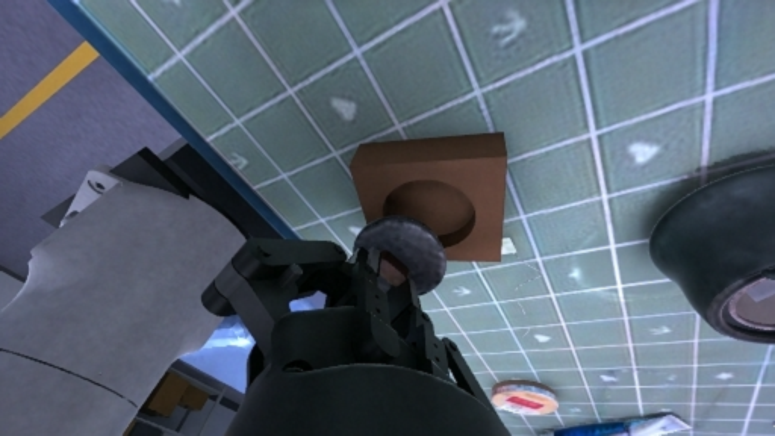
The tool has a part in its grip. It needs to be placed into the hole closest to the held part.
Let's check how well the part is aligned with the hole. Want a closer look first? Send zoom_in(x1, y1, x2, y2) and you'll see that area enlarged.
zoom_in(270, 100, 530, 360)
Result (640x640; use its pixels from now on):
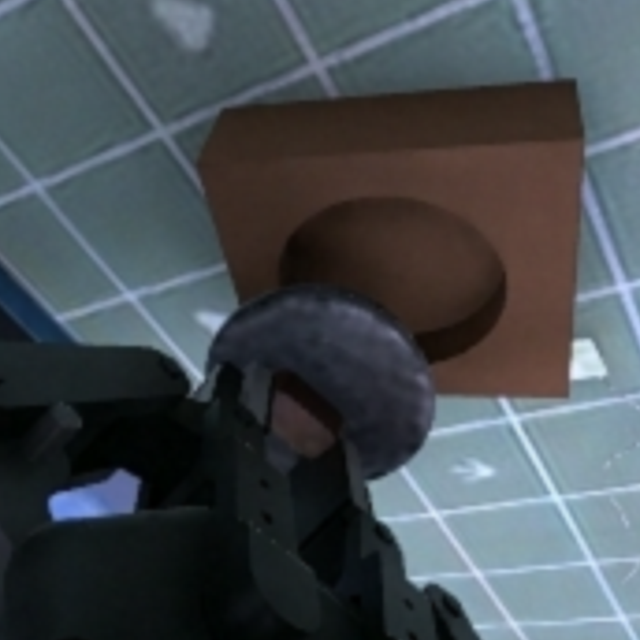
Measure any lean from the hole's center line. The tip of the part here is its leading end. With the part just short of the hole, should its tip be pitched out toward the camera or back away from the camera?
Out toward the camera
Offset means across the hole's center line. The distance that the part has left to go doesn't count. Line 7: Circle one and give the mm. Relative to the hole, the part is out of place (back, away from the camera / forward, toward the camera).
Back, away from the camera, 17.8 mm
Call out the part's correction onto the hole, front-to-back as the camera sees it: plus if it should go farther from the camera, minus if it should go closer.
-17.8 mm
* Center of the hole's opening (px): [389, 289]
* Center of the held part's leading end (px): [326, 367]
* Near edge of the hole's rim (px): [407, 197]
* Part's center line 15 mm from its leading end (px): [314, 400]
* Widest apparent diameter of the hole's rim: 231 px
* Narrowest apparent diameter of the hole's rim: 169 px
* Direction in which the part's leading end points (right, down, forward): [0.25, -0.48, 0.84]
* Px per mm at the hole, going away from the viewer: 2.8
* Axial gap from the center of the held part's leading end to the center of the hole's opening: 15.4 mm
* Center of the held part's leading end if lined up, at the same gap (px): [383, 330]
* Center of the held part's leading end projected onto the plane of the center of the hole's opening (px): [334, 327]
